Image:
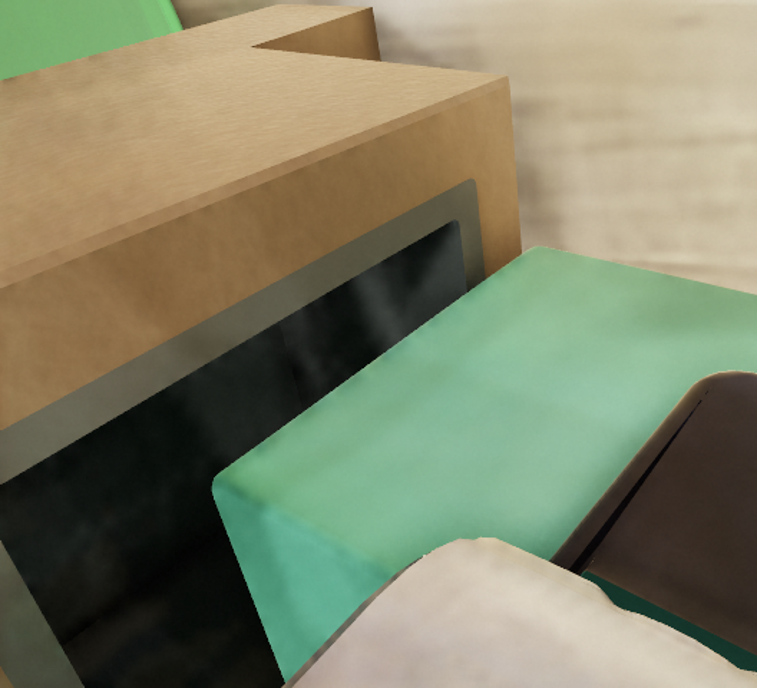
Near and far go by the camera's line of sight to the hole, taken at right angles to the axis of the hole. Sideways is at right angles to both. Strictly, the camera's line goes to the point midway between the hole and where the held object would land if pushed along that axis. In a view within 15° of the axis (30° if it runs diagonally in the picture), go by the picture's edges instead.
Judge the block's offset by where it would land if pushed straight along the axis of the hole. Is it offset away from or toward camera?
Away
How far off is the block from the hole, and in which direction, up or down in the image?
6 mm up
